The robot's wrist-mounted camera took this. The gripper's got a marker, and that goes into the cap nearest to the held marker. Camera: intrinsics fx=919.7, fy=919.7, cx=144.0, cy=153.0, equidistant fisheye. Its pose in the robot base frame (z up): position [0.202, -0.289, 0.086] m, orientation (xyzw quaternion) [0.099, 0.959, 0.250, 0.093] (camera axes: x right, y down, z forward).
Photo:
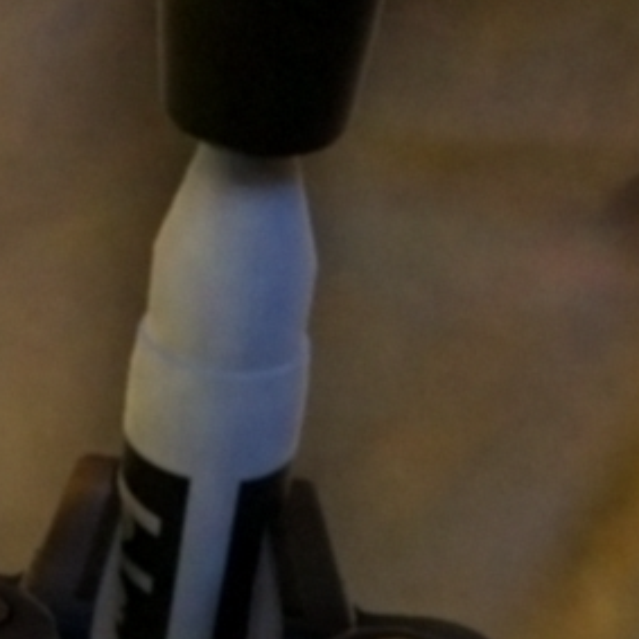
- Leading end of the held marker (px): (249, 144)
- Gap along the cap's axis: 3.5 mm

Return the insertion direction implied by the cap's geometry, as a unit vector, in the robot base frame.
[-0.29, -0.96, 0.01]
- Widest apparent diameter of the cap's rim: 177 px
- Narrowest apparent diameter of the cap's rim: 82 px
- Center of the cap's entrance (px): (256, 109)

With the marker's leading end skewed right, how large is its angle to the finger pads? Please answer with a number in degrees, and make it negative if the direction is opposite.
0
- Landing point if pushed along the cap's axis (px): (254, 108)

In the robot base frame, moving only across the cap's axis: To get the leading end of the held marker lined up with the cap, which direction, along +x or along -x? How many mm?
0.2 mm -x
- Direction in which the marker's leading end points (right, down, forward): [0.09, -0.96, -0.28]

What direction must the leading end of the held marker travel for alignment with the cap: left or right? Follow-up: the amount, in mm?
0.2 mm right

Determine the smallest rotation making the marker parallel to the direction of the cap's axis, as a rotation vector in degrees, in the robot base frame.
[-14, 4, 0]
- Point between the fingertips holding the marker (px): (190, 548)
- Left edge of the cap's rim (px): (168, 98)
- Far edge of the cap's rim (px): (260, 71)

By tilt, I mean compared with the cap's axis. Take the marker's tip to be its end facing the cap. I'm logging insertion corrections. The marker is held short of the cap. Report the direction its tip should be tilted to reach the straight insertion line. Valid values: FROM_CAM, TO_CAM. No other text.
TO_CAM

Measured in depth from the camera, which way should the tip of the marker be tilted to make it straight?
Toward the camera
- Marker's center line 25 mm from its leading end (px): (215, 398)
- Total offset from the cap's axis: 0.2 mm
